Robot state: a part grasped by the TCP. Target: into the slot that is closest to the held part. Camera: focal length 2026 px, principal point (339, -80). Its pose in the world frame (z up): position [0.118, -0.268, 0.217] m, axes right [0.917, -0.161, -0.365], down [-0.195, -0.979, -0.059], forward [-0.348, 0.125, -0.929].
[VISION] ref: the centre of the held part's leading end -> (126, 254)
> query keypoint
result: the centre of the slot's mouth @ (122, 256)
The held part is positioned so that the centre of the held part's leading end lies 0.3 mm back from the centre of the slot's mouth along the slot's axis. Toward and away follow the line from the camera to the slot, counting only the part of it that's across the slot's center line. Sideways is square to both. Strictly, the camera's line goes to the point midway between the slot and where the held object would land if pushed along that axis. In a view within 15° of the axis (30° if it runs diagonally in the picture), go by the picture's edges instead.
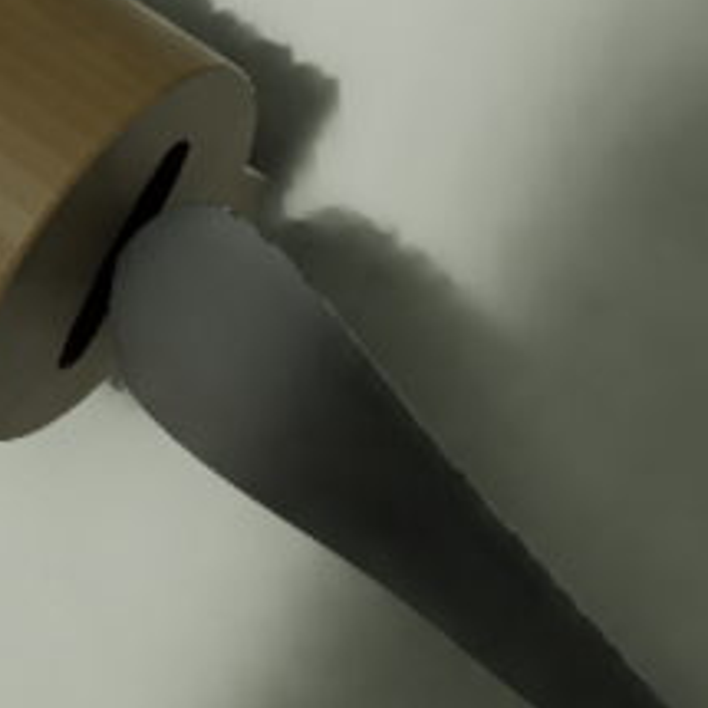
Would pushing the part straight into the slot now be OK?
No. Swing the part's back end 5 deg up in the image and 17 deg away from the camera, pivoting on its leading end. Then slide it straight in.

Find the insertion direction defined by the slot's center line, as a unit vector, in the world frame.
[-0.76, 0.65, 0.00]

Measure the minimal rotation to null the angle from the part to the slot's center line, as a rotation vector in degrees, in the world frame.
[12, 14, -1]

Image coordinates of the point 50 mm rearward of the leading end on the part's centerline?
(469, 569)

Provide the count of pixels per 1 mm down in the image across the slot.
10.1

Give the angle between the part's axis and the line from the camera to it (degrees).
53 deg

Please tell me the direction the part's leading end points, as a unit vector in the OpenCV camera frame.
[-0.65, -0.44, 0.62]

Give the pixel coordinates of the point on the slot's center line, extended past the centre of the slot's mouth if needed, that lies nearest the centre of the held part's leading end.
(124, 258)

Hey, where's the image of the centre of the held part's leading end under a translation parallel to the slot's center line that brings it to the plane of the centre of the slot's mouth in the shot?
(123, 252)

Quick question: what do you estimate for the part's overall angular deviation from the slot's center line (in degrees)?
18 deg
